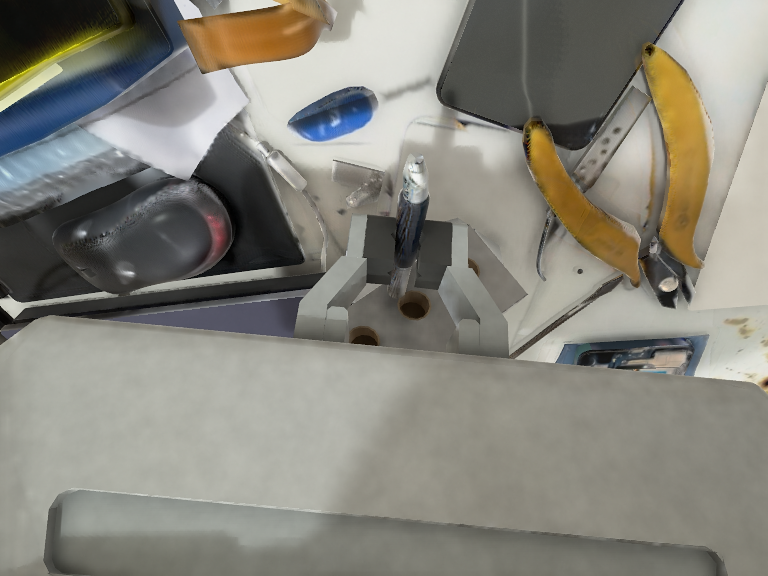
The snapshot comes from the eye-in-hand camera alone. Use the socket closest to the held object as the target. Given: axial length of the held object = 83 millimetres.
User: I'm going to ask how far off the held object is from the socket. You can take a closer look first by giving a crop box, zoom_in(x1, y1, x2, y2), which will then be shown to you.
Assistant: zoom_in(340, 230, 460, 350)
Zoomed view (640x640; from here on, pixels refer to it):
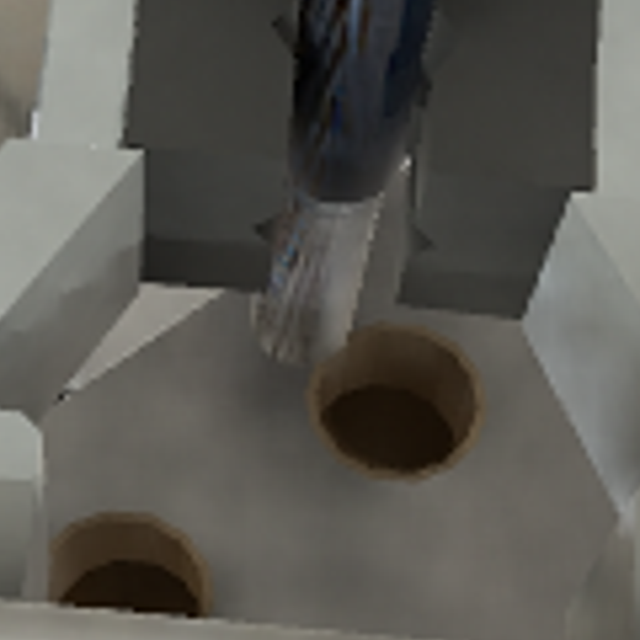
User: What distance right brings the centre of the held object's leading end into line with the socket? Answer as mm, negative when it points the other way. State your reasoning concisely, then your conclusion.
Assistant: Leading end at [299, 328], socket at [396, 400]
Gap along the axis ≈ 5.2 mm
Pushed straight in, it lands at [297, 346]
Its miss has a component of 107.9 px left
Scale that way ≈ 12.31 px/mm
Offset = 107.9 / 12.31 = 8.8 mm
=> +8.8
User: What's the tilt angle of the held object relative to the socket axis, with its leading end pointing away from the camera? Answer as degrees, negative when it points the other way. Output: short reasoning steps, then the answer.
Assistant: If it were straight, the held object would be seen about 16° from end-on
It's seen about 24° from end-on
Its tail end leans 24 - 16 = 8° farther from the camera, so its leading end points closer to the camera
=> -8
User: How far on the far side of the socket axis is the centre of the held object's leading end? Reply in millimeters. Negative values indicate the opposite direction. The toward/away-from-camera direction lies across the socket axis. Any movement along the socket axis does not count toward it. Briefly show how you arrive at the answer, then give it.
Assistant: Leading end at [299, 328], socket at [396, 400]
Gap along the axis ≈ 5.2 mm
Pushed straight in, it lands at [297, 346]
Its miss has a component of 34.1 px farther from the camera
Scale that way ≈ 11.85 px/mm
Offset = 34.1 / 11.85 = 2.9 mm
=> +2.9
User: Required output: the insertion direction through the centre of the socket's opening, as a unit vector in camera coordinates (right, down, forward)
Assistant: [-0.01, 0.29, 0.96]
